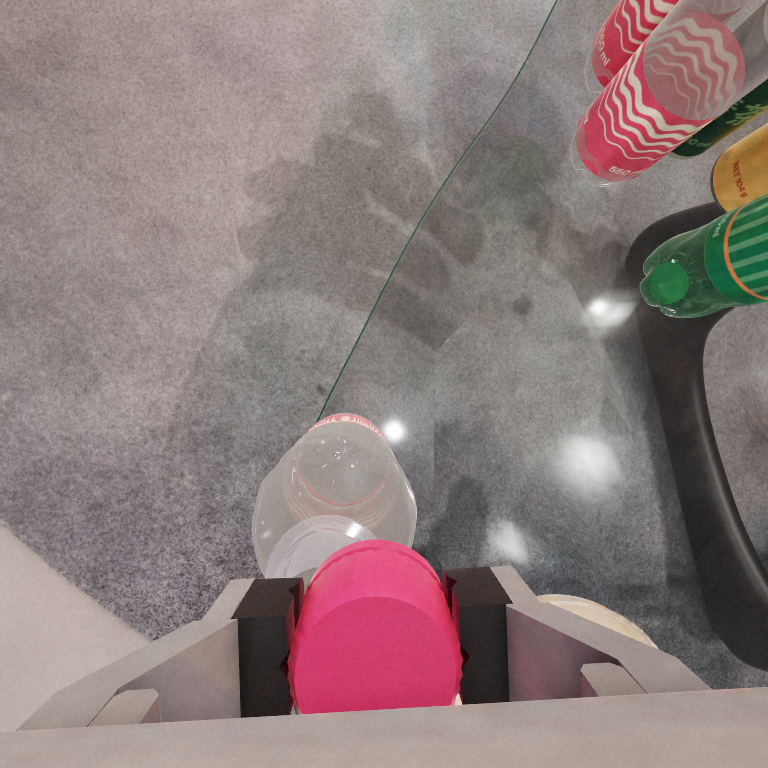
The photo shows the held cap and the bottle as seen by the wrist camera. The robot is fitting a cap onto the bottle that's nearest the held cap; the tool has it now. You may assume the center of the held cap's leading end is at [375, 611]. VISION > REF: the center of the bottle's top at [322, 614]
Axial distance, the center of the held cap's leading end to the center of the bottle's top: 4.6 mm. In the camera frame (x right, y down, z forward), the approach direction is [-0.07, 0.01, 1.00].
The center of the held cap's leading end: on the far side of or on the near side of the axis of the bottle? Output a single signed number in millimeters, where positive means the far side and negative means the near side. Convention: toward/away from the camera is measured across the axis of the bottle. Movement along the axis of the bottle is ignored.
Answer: -3.2
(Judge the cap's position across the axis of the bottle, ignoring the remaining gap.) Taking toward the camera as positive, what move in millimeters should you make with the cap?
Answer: -3.2 mm
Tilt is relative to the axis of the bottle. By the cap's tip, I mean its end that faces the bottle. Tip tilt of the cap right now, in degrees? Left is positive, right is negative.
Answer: -3°
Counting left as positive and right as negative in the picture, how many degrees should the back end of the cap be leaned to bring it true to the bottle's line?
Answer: -3°
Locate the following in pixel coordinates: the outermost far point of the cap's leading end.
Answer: [373, 683]
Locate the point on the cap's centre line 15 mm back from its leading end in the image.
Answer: [375, 659]
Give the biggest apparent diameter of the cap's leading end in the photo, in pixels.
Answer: 145 px
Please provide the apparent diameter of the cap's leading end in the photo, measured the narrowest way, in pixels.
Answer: 142 px
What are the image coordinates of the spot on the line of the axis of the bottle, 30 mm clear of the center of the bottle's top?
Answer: [306, 730]
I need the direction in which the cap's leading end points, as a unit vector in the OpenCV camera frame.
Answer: [-0.03, 0.00, 1.00]
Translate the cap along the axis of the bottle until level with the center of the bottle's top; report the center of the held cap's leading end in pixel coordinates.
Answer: [374, 599]
